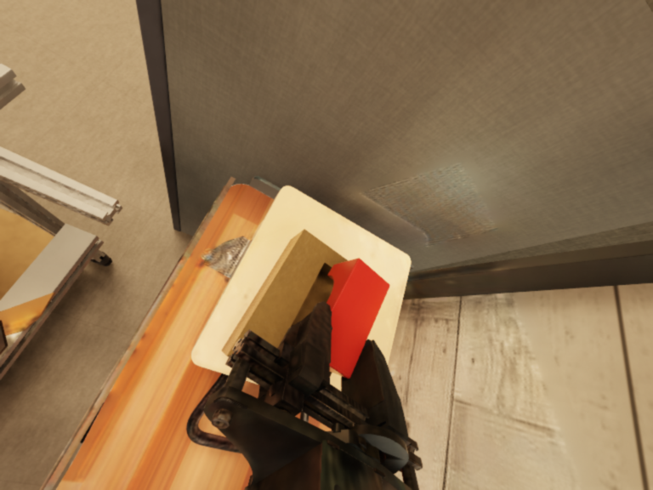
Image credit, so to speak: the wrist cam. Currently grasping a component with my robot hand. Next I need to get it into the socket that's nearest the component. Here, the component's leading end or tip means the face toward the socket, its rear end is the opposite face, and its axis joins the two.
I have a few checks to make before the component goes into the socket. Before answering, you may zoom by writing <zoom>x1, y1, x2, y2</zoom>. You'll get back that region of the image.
<zoom>230, 210, 460, 440</zoom>
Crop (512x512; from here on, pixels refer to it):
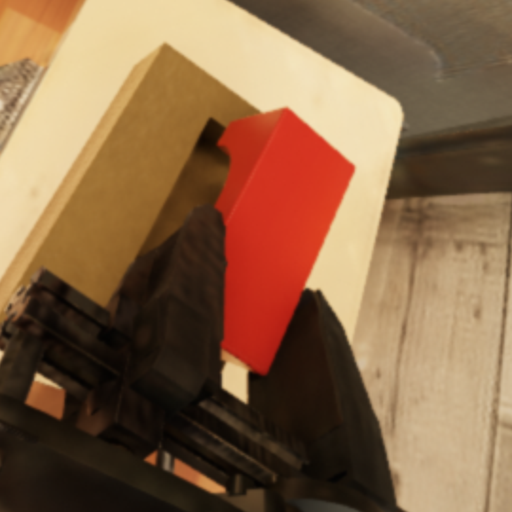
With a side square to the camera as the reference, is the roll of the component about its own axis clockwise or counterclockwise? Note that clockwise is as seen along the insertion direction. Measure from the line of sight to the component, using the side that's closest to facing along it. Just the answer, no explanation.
Clockwise
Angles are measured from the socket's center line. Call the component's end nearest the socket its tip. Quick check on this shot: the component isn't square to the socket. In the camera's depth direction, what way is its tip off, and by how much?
Toward the camera, 3°
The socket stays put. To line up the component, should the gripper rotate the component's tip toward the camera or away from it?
Rotate the tip 3° away from the camera.
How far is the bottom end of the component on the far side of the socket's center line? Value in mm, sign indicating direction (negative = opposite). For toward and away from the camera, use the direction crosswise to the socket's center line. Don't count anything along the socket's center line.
0
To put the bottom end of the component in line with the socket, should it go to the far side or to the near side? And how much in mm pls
0 mm
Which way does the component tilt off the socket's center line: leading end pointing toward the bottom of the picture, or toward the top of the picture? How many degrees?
2° up
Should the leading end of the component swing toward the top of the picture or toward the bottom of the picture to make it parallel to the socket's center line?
Down
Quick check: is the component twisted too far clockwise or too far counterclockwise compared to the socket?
clockwise
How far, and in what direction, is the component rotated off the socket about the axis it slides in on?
3 degrees clockwise
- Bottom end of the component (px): (217, 230)
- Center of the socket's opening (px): (206, 231)
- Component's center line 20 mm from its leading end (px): (255, 232)
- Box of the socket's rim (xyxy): [109, 116, 285, 359]
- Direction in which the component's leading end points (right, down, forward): [-0.50, 0.20, 0.85]
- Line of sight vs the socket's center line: 26°
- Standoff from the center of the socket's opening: 8 mm
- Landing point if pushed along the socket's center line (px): (205, 230)
